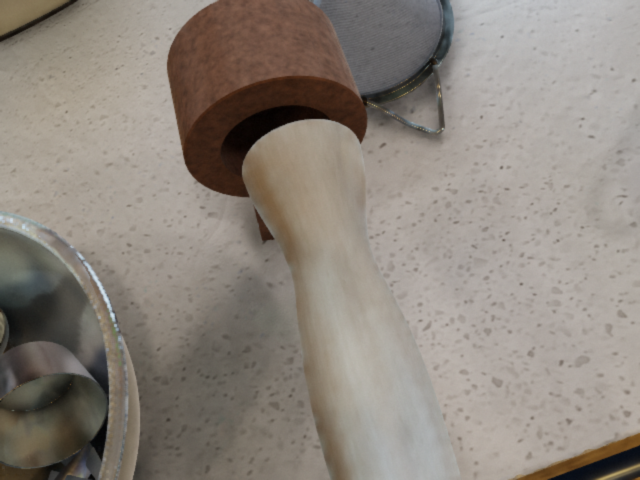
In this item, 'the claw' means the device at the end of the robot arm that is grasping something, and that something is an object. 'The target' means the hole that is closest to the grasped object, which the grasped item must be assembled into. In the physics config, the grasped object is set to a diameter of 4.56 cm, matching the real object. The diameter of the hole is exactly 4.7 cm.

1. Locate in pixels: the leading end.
(299, 157)
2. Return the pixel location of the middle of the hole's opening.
(278, 145)
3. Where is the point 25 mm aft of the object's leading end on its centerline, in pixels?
(315, 210)
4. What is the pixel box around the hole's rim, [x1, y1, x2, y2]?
[220, 105, 334, 179]
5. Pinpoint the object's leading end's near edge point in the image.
(289, 118)
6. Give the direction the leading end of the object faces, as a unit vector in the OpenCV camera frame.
[-0.24, -0.83, 0.50]
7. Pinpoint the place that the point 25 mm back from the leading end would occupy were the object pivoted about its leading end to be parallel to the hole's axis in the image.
(316, 212)
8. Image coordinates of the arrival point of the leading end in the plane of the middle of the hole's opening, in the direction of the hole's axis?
(290, 127)
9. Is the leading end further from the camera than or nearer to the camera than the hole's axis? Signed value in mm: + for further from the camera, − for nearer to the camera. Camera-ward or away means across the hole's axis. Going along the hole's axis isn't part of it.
-8.9
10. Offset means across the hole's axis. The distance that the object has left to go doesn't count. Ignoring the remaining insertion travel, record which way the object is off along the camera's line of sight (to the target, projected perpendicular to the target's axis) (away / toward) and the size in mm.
Toward, 8.9 mm
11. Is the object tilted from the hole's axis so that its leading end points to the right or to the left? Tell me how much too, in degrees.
0°
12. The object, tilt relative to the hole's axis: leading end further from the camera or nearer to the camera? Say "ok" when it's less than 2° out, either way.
Further
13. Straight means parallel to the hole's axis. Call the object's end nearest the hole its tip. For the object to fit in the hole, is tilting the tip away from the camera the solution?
No
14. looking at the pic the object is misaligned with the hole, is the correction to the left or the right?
to the left
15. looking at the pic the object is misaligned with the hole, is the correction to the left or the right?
to the left
